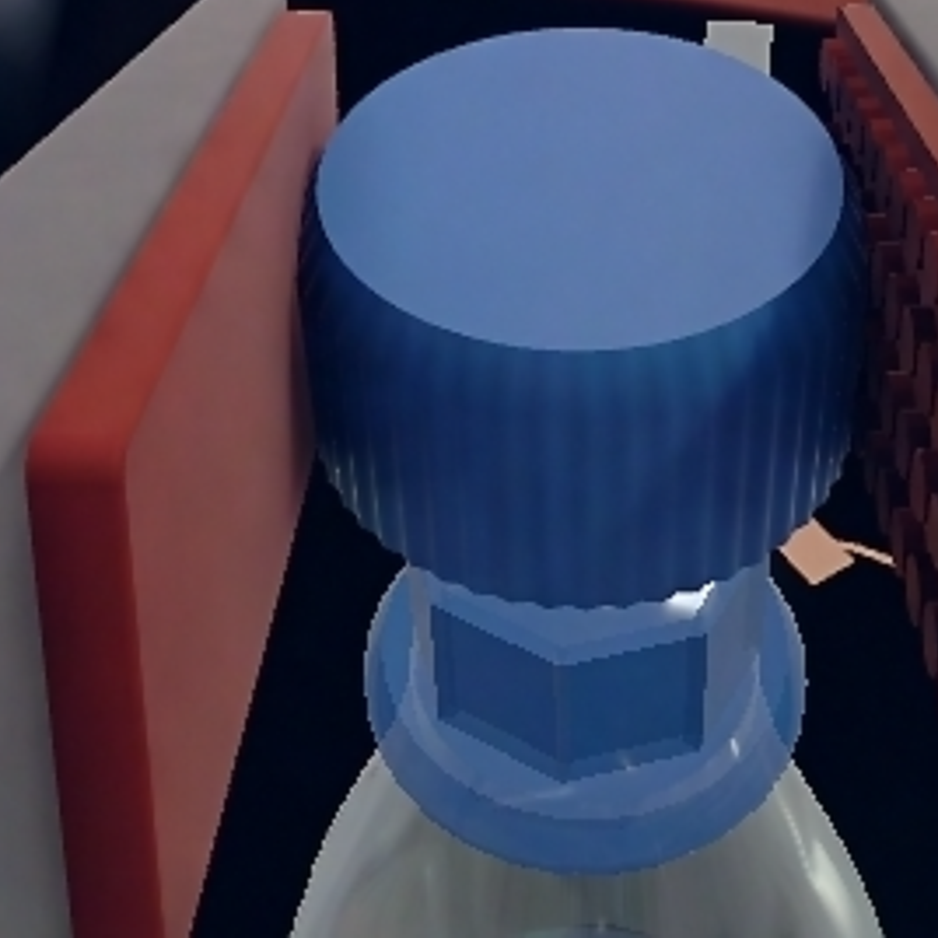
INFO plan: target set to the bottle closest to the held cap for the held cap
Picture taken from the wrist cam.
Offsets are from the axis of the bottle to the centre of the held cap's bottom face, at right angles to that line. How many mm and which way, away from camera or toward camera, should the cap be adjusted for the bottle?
9.1 mm away from the camera.

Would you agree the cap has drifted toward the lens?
Yes

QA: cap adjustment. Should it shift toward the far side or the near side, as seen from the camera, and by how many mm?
Far side, 9.1 mm
